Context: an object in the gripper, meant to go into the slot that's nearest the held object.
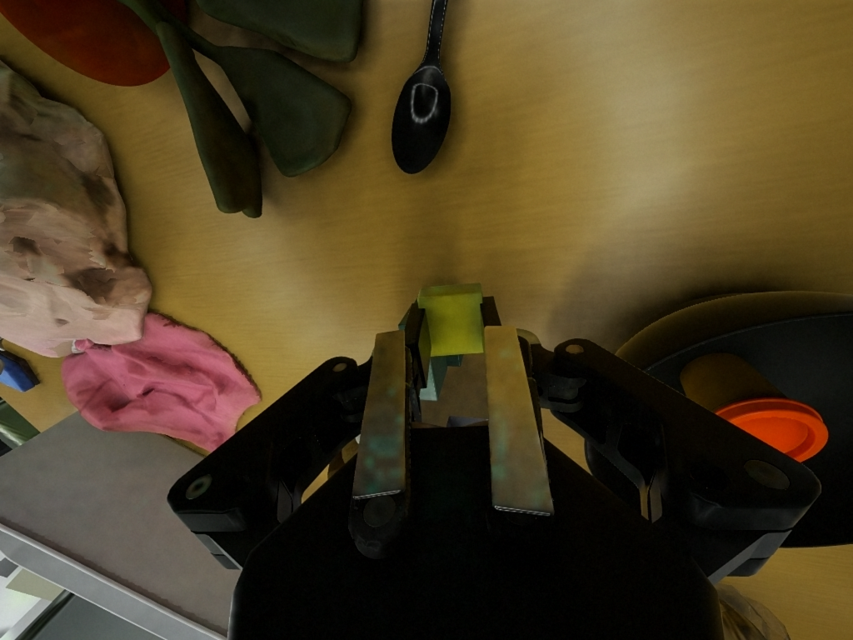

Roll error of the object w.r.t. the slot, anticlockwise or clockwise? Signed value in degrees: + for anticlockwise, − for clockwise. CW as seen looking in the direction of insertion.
11
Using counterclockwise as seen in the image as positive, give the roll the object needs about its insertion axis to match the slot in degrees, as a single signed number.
-11
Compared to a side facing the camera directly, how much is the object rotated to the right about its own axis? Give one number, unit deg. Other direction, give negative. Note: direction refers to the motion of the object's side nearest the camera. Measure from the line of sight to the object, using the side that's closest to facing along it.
-4
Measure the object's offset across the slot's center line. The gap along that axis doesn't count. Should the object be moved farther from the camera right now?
Yes
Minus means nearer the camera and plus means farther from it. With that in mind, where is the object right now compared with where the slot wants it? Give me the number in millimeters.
-3 mm
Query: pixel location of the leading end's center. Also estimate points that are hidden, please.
(456, 349)
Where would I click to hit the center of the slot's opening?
(472, 427)
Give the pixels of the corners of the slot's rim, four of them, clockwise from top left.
(449, 415), (501, 420), (499, 441), (443, 435)
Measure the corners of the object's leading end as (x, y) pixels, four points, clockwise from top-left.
(429, 344), (483, 340), (485, 354), (427, 357)
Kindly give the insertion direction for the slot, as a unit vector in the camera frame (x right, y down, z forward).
[0.16, 0.86, 0.48]
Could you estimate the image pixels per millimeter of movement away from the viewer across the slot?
1.3
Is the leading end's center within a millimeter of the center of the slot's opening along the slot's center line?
no
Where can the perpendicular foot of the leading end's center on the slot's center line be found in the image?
(462, 345)
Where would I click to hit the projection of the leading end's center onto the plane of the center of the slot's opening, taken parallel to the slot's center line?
(467, 432)
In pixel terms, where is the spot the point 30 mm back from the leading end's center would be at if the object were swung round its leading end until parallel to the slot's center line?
(448, 295)
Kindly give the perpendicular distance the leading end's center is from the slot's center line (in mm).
4 mm
